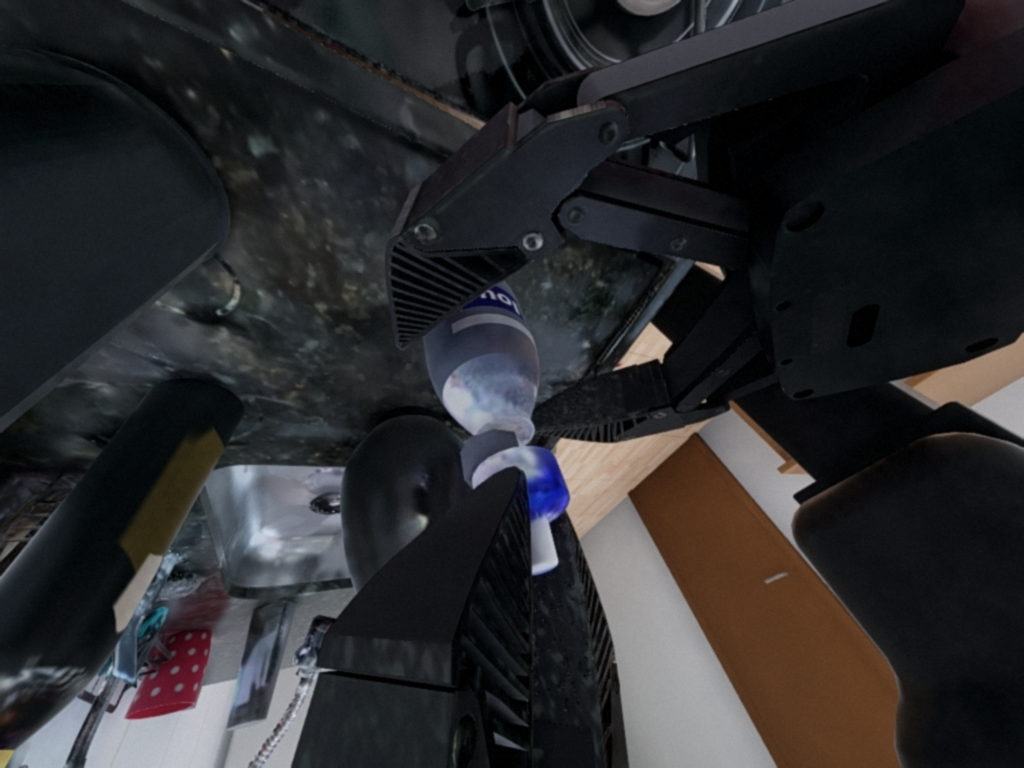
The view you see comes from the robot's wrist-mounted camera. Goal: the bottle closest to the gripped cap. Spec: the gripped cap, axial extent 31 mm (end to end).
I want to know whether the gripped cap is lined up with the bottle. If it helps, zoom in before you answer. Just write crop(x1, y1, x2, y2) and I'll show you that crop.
crop(400, 350, 630, 580)
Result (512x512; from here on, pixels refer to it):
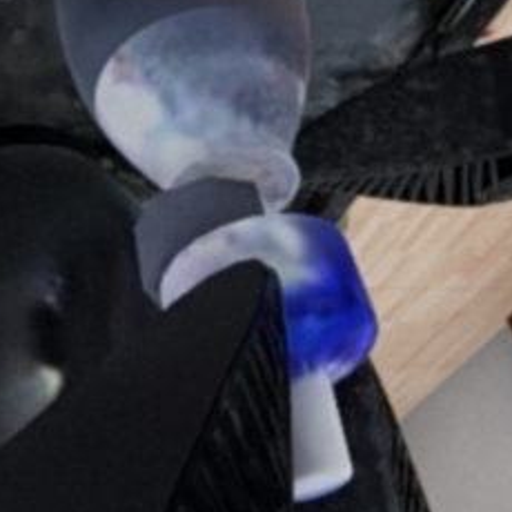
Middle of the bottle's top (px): (217, 276)
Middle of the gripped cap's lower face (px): (255, 271)
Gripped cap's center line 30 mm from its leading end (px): (312, 478)
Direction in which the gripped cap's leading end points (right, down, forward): [-0.23, -0.66, 0.71]
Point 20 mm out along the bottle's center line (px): (245, 394)
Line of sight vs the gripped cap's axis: 60 degrees
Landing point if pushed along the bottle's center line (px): (247, 242)
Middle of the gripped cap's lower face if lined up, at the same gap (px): (224, 304)
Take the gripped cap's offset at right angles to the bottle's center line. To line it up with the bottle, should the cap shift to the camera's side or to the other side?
the other side
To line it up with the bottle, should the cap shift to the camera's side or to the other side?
the other side
